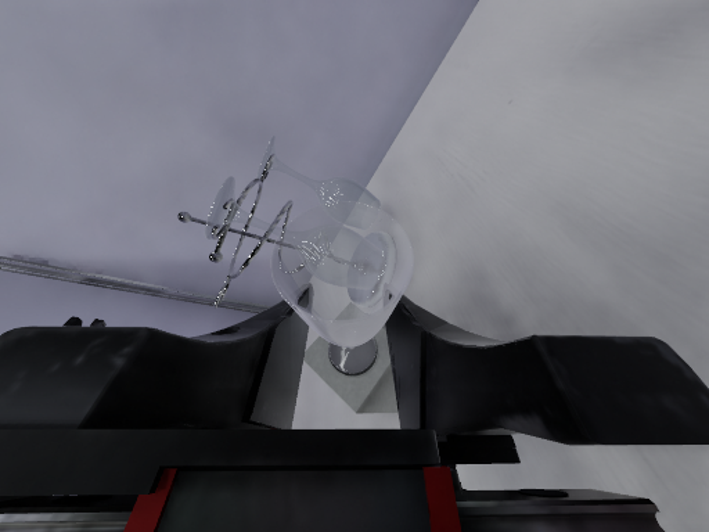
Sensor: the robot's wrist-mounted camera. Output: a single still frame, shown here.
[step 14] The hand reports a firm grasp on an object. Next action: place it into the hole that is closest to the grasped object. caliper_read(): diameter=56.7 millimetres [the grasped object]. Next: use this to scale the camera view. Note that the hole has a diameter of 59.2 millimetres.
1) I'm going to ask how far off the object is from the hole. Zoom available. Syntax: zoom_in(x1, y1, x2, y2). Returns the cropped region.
zoom_in(280, 230, 440, 390)
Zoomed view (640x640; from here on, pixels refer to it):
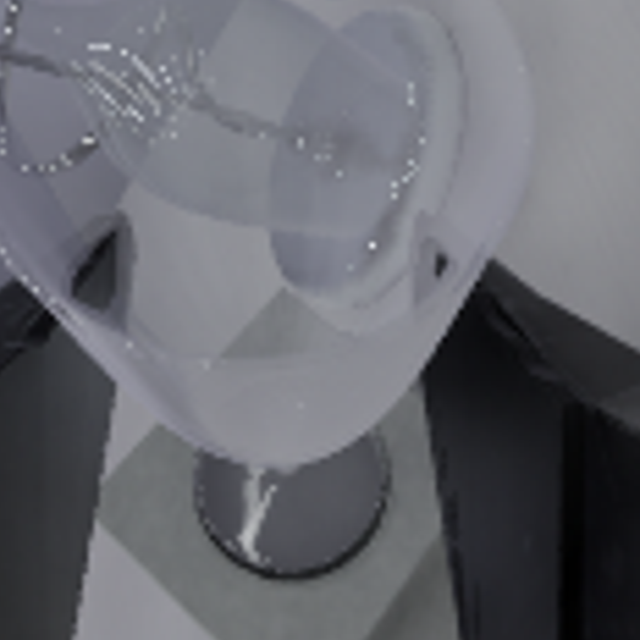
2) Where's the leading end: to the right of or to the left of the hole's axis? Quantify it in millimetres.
left, 0.9 mm
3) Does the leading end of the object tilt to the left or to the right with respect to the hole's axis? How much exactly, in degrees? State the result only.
right, 0.6 degrees
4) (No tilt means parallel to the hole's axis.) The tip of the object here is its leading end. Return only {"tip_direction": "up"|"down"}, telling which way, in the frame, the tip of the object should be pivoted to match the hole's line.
{"tip_direction": "down"}
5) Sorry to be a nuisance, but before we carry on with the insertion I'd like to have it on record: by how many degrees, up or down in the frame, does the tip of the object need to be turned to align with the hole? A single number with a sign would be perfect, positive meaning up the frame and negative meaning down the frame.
-3.8°
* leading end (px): [288, 466]
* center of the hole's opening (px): [291, 472]
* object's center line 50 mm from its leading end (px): [284, 430]
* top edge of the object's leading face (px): [288, 371]
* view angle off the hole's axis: 13.1 degrees
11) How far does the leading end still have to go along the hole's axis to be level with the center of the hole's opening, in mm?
Unclear from nearly end-on: about 0 to 19 mm. A side view would settle it.
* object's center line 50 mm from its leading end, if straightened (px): [286, 416]
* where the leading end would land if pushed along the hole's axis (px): [288, 469]
